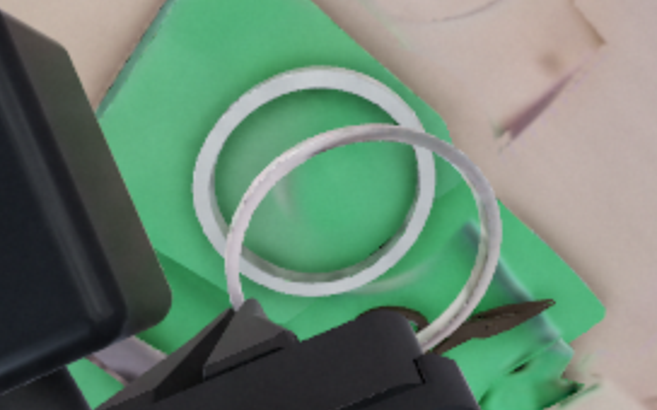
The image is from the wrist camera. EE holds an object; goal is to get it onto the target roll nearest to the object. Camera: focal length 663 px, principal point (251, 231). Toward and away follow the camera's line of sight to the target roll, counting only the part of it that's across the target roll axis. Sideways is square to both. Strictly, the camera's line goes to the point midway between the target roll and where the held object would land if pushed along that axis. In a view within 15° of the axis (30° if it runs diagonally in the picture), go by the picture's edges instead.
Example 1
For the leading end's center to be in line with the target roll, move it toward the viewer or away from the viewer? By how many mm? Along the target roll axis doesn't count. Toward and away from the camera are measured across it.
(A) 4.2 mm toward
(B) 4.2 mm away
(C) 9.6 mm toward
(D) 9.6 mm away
C
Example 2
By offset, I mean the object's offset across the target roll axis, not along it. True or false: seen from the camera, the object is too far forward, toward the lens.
False
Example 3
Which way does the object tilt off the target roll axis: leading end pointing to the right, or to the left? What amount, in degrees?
1° right
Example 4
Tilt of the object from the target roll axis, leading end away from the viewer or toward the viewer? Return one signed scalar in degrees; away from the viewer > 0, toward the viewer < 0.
-1
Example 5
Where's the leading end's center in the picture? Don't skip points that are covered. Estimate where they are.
(359, 257)
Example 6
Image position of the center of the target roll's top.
(315, 192)
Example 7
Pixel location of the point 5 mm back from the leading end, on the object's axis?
(362, 265)
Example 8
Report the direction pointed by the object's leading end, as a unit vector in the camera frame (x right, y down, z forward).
[-0.05, -0.42, 0.90]
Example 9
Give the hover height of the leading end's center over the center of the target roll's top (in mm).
39.0
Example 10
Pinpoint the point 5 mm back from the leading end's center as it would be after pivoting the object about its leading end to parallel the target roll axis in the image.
(362, 264)
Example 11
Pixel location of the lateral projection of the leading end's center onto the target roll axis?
(333, 238)
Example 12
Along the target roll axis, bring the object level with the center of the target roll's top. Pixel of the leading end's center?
(337, 209)
